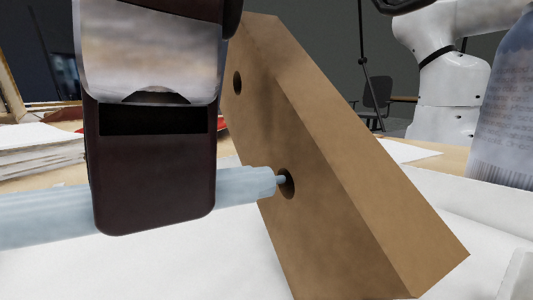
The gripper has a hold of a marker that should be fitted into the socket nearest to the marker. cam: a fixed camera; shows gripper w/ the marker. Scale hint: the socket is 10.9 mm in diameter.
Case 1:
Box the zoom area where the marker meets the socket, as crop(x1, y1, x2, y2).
crop(210, 120, 310, 220)
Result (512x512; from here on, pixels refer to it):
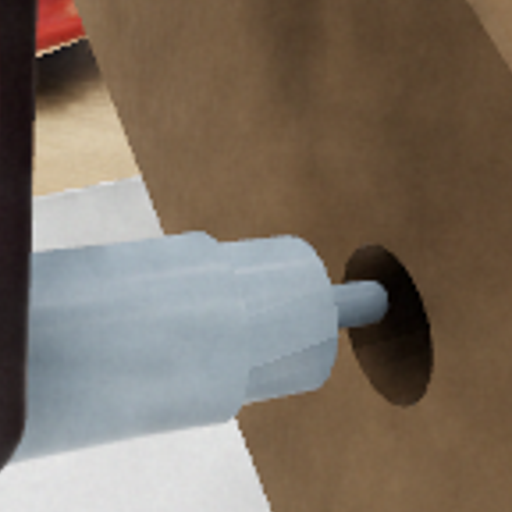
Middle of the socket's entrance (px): (384, 324)
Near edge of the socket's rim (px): (427, 314)
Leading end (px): (385, 299)
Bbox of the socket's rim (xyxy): [342, 244, 432, 407]
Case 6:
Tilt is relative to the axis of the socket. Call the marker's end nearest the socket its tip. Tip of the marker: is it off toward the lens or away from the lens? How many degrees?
Away from the lens, 4°
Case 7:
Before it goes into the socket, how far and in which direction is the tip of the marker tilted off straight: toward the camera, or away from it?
4° away from the camera
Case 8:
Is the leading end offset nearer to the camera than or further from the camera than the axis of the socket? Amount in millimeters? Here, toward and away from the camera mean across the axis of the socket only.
Nearer, 1.4 mm
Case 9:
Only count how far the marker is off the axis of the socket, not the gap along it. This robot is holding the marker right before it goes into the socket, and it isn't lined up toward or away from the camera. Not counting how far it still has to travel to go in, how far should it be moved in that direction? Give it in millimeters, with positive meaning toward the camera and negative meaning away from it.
-1.4 mm
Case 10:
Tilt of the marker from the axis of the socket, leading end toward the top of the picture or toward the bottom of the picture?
Down
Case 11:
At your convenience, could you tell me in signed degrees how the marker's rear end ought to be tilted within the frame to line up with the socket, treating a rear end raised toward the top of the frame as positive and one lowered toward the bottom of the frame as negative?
-5°
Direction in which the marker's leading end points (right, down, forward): [0.87, -0.06, 0.48]
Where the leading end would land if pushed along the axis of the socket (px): (388, 298)
